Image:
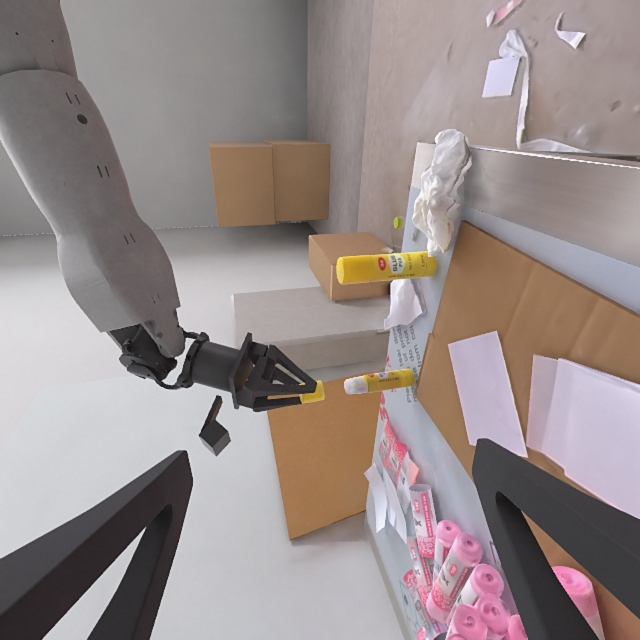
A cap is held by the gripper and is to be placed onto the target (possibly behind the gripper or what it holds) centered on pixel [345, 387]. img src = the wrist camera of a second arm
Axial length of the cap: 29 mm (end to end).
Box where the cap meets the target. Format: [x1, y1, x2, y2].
[270, 330, 370, 430]
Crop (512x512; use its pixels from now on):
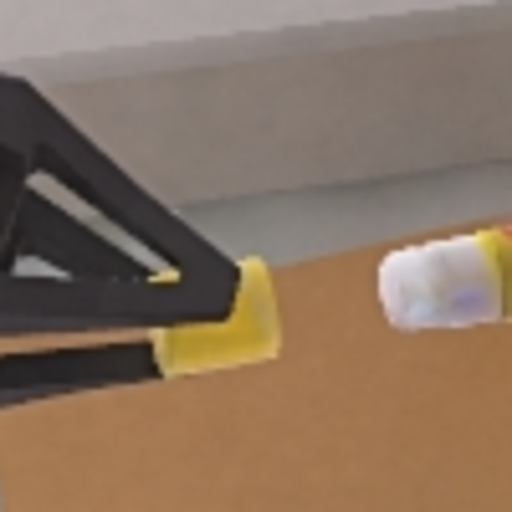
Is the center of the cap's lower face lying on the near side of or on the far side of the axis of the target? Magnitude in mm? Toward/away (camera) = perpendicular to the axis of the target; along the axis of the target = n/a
Hard to tell from this view: probably between 5.0 mm to the near side and 16.0 mm to the far side. I'd look again from closer, or from another side.
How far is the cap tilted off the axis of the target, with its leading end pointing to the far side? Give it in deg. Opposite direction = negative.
0
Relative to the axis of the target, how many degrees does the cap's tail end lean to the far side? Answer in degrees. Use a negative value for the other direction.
0
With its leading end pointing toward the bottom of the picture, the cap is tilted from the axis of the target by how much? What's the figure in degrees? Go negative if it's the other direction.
-1
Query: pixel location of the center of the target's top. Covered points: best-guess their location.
(385, 293)
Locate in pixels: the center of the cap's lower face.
(265, 307)
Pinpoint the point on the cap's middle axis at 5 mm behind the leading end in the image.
(247, 310)
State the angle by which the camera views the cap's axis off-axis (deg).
78°
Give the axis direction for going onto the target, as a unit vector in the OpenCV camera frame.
[0.97, -0.11, 0.23]
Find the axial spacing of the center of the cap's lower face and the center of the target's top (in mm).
32.2 mm
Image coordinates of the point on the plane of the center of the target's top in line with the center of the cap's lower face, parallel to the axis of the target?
(383, 288)
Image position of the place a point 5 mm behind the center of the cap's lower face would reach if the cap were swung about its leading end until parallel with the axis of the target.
(246, 310)
